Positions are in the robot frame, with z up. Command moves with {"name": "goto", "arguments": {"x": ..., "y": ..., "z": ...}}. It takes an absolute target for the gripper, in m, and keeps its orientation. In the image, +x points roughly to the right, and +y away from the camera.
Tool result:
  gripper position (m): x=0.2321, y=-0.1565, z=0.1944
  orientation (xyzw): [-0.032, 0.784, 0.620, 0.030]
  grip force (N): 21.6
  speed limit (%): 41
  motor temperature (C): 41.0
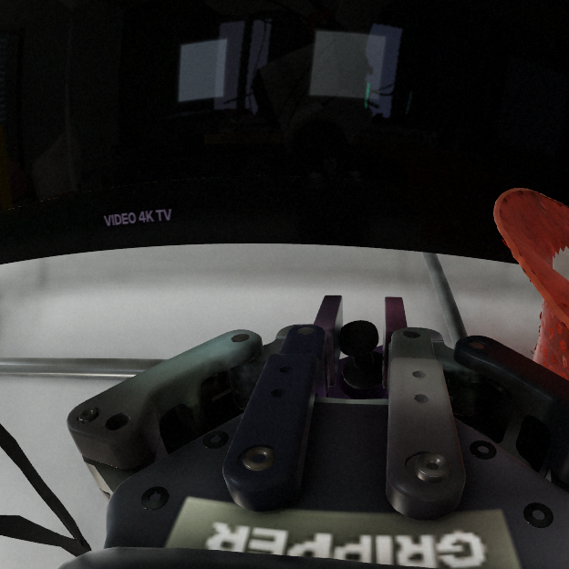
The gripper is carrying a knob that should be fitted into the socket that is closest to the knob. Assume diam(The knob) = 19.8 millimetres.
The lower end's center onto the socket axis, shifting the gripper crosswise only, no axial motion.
{"name": "goto", "arguments": {"x": 0.2318, "y": -0.1582, "z": 0.1944}}
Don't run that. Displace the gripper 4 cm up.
{"name": "goto", "arguments": {"x": 0.2321, "y": -0.1565, "z": 0.2344}}
